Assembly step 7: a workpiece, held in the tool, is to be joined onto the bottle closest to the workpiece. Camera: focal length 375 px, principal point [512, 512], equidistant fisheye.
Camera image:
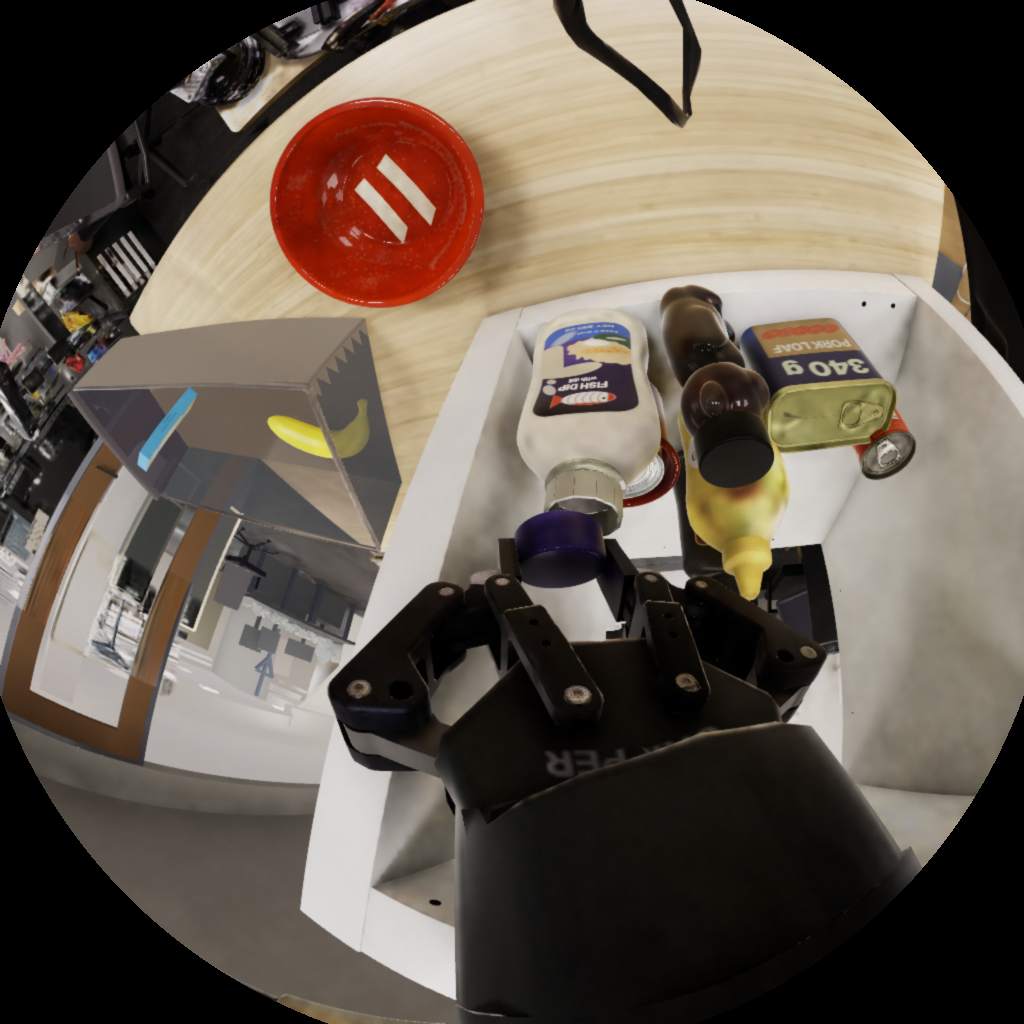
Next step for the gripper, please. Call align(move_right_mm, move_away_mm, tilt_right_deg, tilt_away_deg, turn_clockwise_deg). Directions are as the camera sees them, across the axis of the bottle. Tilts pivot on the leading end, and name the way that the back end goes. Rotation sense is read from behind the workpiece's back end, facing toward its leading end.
align(10.7, -4.3, -11, 1, 0)
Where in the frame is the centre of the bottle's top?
[582, 519]
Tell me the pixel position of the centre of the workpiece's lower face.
[557, 535]
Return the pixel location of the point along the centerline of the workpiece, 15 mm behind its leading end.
[560, 565]
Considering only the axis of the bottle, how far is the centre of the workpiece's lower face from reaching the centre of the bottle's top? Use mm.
7.2 mm
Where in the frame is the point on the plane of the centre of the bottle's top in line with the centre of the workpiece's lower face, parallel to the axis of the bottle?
[559, 521]
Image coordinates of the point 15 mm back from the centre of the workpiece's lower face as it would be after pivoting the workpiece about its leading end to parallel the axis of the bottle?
[553, 565]
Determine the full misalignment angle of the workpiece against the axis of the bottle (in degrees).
11°
